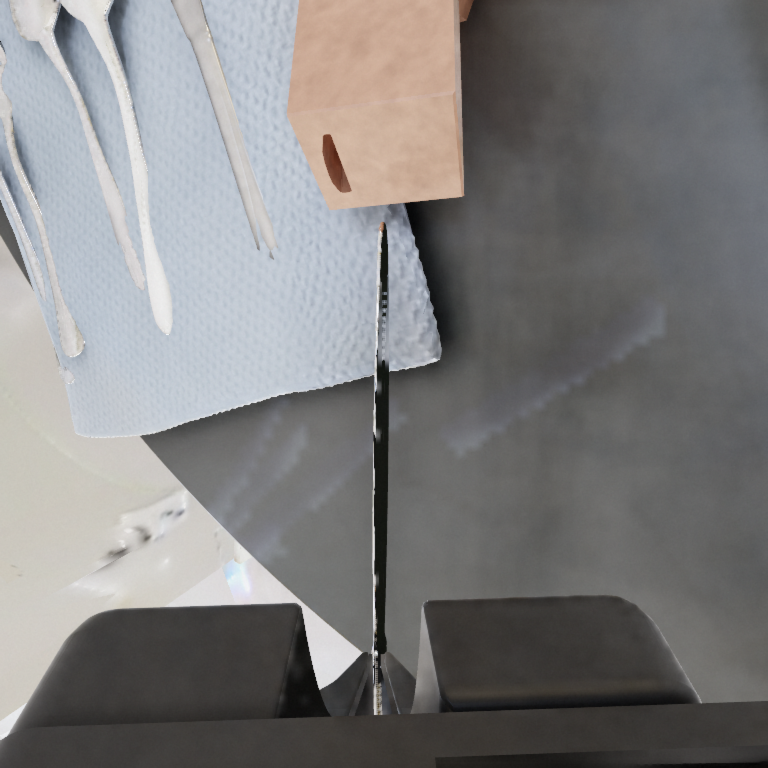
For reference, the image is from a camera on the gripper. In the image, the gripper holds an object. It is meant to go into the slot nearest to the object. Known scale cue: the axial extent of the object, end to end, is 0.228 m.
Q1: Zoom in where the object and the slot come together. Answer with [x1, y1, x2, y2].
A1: [180, 30, 570, 420]
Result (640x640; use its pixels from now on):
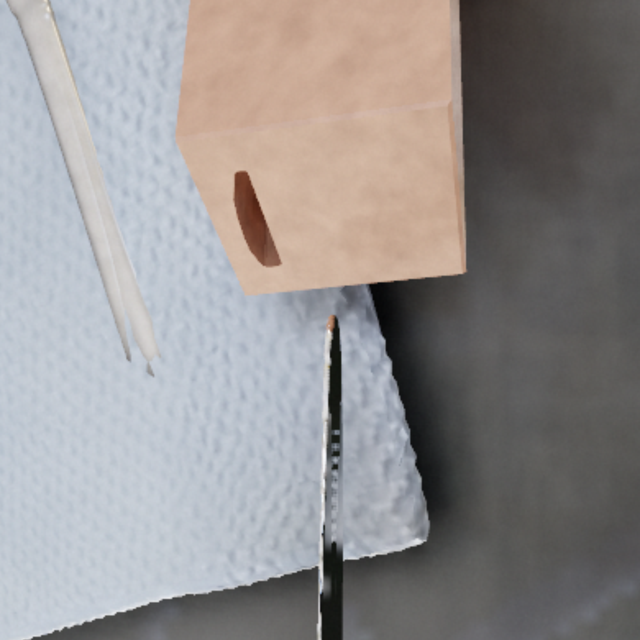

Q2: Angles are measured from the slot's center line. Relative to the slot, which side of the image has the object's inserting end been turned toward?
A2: Left

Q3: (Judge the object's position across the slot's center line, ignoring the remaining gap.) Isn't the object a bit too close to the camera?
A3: No

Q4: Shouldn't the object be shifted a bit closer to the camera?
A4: Yes

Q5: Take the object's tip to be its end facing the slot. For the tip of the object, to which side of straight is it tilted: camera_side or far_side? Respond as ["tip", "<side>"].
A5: ["tip", "camera_side"]

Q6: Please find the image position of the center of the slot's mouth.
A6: [252, 222]

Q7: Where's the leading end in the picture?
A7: [332, 314]

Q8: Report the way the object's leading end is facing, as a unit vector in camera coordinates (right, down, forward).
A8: [0.02, -0.98, -0.21]

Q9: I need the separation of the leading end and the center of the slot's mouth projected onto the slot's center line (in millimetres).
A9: 7.5

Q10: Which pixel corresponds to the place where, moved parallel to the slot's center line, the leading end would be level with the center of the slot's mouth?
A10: [334, 271]

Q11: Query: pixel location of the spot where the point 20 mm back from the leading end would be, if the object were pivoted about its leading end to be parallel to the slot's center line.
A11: [328, 438]
